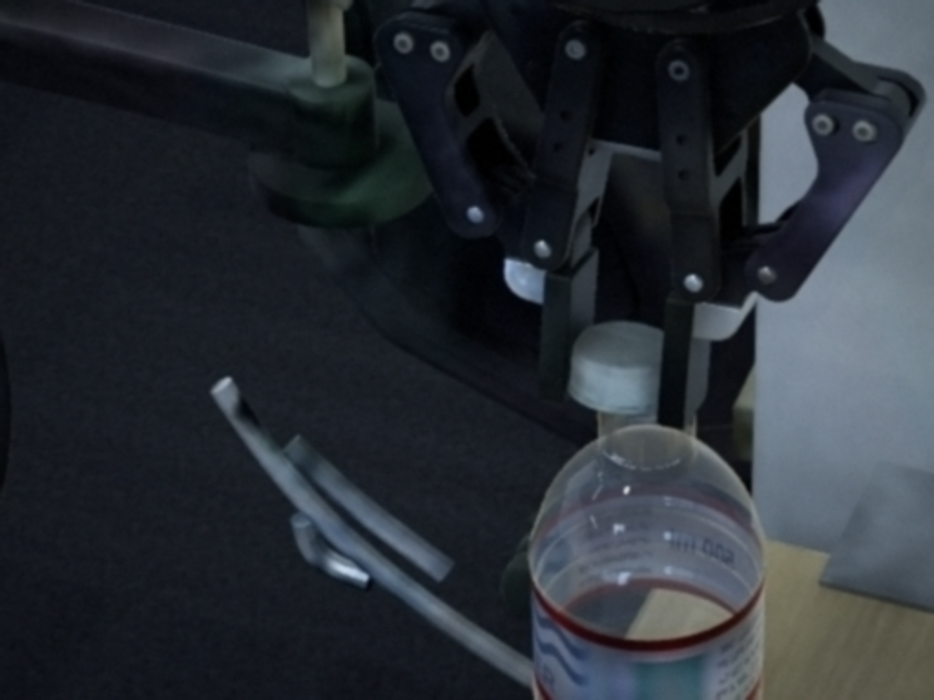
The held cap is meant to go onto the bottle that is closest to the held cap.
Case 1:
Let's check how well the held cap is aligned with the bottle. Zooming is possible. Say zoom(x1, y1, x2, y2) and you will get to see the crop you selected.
zoom(490, 310, 720, 540)
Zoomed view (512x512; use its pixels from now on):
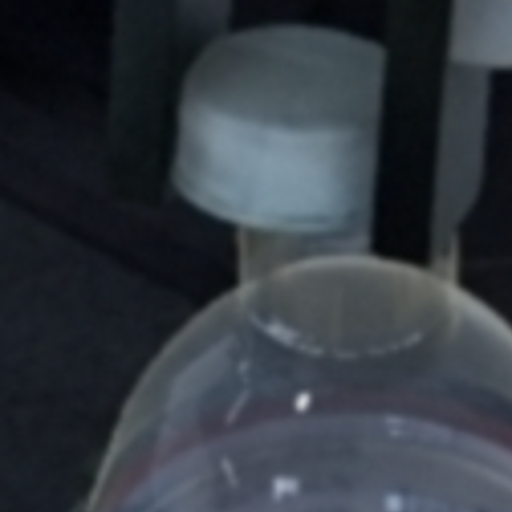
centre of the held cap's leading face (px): (293, 170)
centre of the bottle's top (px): (347, 228)
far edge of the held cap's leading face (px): (292, 109)
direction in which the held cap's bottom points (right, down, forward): [-0.03, 0.88, 0.48]
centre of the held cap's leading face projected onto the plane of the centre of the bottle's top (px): (294, 238)
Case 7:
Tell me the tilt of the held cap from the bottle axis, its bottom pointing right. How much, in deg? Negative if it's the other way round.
-3.5
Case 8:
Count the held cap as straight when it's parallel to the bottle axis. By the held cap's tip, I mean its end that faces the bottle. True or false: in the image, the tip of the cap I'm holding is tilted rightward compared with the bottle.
False
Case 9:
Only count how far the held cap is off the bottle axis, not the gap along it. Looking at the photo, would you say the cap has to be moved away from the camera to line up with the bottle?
Yes
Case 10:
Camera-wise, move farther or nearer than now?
Farther
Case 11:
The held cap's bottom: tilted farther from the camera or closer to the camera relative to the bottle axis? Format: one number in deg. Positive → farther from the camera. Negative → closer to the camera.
-9.0
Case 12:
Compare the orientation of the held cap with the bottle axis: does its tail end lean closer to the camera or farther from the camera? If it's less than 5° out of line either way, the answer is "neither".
farther
